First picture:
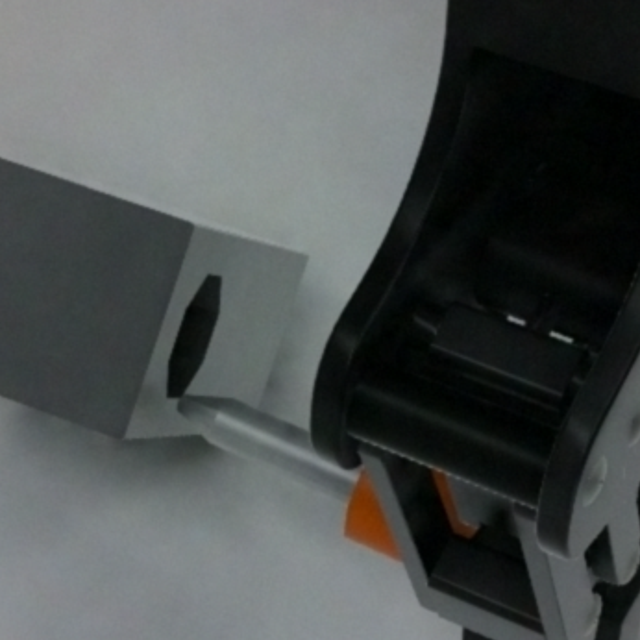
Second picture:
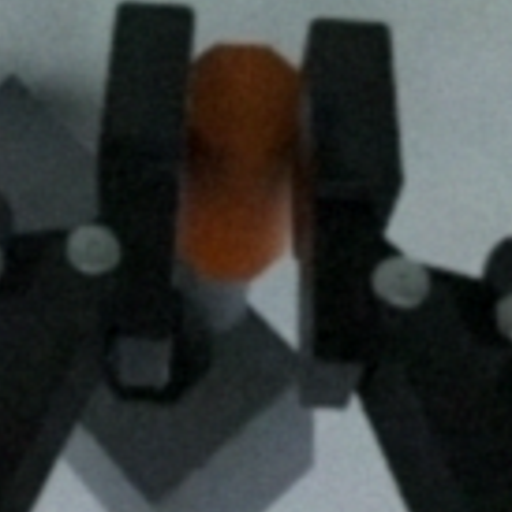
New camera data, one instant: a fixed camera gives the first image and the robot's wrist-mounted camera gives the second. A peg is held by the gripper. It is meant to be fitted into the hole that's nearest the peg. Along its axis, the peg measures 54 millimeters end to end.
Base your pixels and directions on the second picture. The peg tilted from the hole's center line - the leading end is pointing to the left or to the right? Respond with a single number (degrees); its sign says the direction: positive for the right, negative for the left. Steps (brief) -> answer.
Leading end at [219, 324]
50 mm back along its center line: [240, 116]
If it were straight, that would be at [196, 113]
The difference has a component of 42.9 px to the right
At about 9.82 px/mm, that's 42.9 / 9.82 = 4.4 mm
Its tail end leans asin(4.4 / 50) = 5° that way, so its leading end points to the left
Answer: -5
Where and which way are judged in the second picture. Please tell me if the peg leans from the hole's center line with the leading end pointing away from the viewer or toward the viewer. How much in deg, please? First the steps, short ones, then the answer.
If it were straight, the peg would be seen about 25° from end-on
It's seen about 25° from end-on
Its tail end leans 25 - 25 = 0°
Answer: 0 deg
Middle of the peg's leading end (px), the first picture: [179, 401]
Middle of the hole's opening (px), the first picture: [194, 337]
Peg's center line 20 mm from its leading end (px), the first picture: [324, 465]
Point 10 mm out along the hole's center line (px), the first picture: [267, 363]
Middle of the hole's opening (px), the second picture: [149, 341]
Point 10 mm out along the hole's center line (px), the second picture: [142, 308]
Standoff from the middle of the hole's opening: 2.2 mm
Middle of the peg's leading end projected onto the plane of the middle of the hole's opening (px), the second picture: [220, 332]
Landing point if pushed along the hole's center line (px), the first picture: [163, 395]
